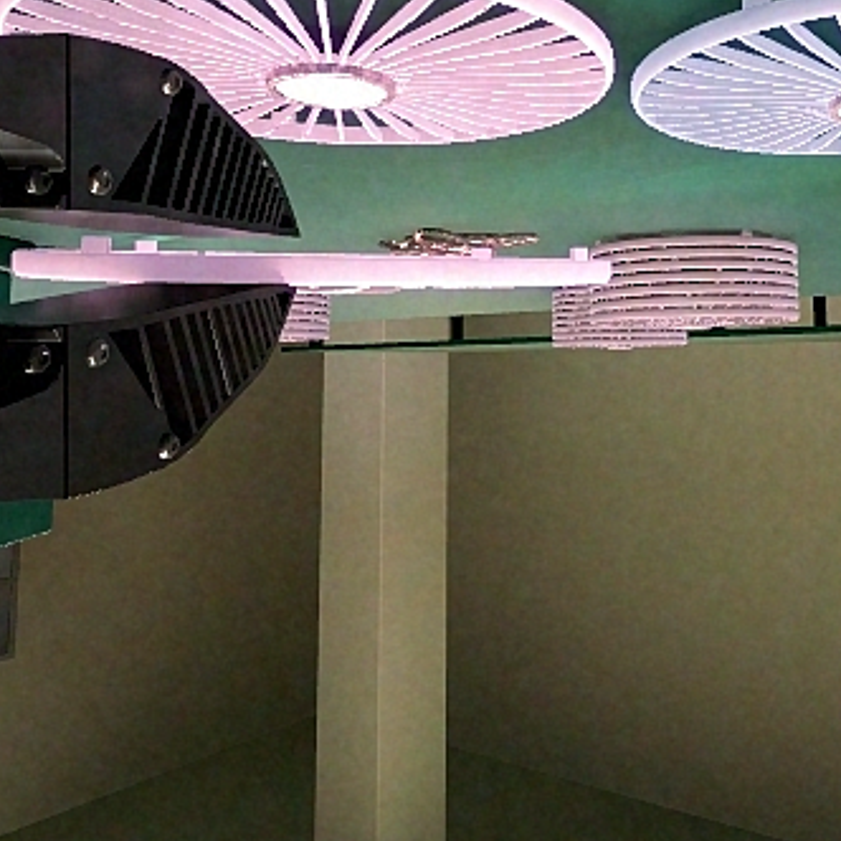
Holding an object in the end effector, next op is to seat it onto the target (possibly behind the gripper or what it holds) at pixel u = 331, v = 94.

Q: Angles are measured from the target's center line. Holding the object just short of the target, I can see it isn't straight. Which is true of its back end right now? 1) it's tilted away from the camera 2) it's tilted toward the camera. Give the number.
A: 1
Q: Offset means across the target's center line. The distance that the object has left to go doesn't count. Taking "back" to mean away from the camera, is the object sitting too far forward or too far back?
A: too far back
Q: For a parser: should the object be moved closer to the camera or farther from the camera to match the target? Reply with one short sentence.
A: It should be moved closer to the camera.
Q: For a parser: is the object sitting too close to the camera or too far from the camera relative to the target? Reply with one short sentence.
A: It is too far from the camera.
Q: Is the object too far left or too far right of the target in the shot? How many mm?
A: Right, 2.5 mm
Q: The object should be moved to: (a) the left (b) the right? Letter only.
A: a
